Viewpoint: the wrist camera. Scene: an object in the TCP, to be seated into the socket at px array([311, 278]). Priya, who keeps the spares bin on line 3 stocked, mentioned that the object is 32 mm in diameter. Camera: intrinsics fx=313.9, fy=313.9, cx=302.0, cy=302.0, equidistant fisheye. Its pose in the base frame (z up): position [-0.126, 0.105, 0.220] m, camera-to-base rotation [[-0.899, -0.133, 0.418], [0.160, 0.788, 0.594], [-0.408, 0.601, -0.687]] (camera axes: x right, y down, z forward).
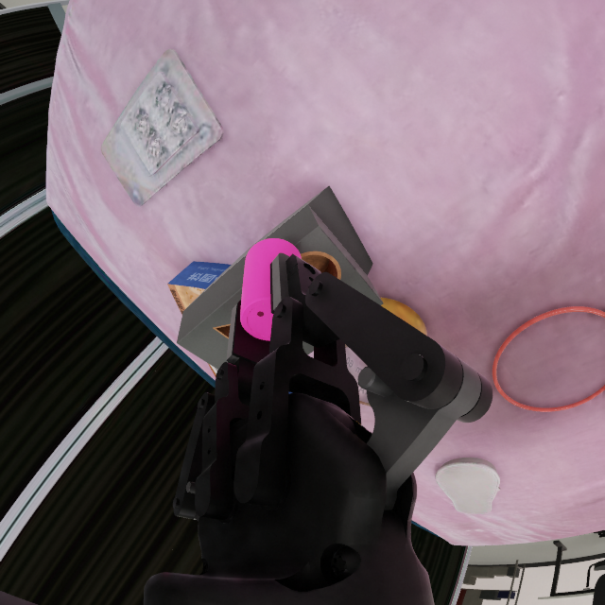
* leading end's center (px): (273, 262)
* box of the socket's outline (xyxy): [284, 254, 337, 300]
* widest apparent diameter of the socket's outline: 54 px
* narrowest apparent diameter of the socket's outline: 44 px
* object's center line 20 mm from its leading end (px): (272, 284)
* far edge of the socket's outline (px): (315, 299)
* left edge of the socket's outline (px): (284, 285)
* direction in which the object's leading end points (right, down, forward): [-0.06, -0.64, 0.76]
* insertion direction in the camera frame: [-0.15, -0.60, 0.78]
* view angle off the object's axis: 33°
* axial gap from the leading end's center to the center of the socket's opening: 5.7 mm
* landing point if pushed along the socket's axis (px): (272, 258)
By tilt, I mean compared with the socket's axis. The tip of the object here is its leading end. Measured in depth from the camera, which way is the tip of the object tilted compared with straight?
Toward the camera
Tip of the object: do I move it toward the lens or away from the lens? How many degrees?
Away from the lens, 2°
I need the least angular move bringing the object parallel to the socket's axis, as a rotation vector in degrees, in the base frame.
[1, -6, 1]
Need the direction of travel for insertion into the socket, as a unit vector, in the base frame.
[0.55, -0.03, -0.84]
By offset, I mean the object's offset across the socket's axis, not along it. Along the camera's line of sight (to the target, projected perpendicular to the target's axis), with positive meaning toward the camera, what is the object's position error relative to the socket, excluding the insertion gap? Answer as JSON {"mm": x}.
{"mm": 20.5}
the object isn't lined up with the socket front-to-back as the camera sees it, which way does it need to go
back, away from the camera
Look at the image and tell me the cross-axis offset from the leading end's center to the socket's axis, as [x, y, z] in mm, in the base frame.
[-16.4, 19.8, -11.5]
